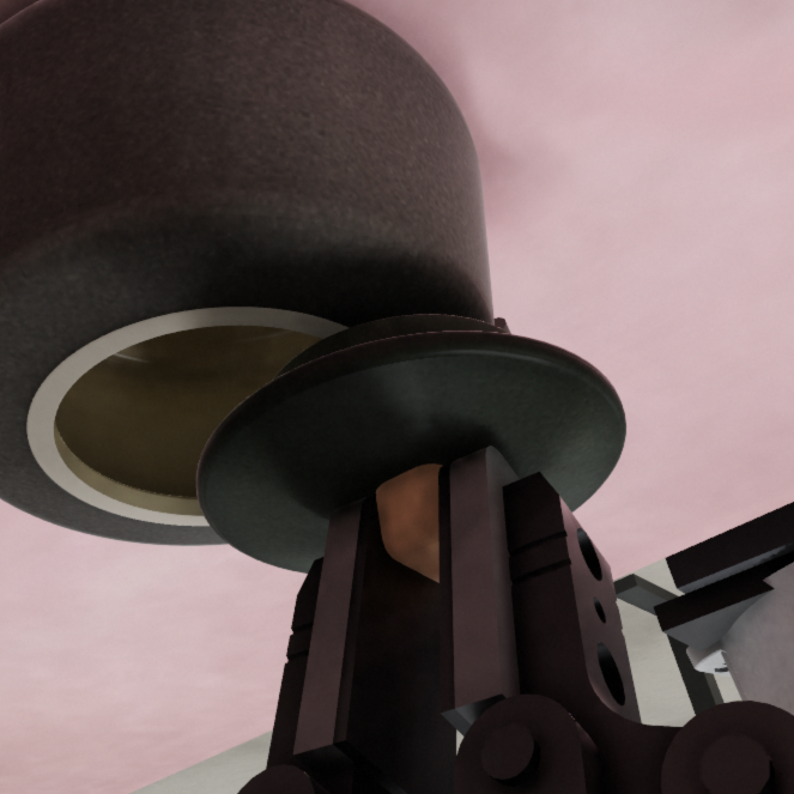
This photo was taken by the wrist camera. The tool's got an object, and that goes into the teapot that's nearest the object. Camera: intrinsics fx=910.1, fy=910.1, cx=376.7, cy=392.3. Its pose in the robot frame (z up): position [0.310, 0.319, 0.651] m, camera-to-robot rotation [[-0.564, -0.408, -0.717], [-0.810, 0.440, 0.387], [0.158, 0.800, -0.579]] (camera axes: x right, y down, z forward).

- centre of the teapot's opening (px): x=228, y=434
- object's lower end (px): x=400, y=406
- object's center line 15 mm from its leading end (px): x=417, y=494
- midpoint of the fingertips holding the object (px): x=448, y=559
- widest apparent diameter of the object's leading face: 285 px
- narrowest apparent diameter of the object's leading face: 161 px
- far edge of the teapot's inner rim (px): x=251, y=513
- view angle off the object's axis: 56 degrees
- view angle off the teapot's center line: 56 degrees
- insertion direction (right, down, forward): [-0.16, -0.80, 0.58]
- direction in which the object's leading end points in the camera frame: [-0.14, -0.80, 0.58]
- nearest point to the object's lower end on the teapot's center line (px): x=230, y=453
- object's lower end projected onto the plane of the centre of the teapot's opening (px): x=396, y=388
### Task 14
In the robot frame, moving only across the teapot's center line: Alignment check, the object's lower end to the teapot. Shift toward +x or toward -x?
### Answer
+x
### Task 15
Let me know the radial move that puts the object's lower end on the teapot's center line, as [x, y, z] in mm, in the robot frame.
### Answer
[9.7, 25.0, 0.0]
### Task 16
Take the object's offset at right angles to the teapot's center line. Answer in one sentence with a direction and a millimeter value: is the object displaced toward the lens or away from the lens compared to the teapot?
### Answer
It is displaced 6 mm toward the lens.
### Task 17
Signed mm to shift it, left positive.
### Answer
26 mm
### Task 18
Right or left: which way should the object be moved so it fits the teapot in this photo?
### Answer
left
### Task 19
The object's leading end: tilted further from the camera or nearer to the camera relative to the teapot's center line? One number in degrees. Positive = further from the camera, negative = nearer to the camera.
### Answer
0
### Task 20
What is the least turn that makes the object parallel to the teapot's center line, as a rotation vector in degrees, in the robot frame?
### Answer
[1, 0, 0]
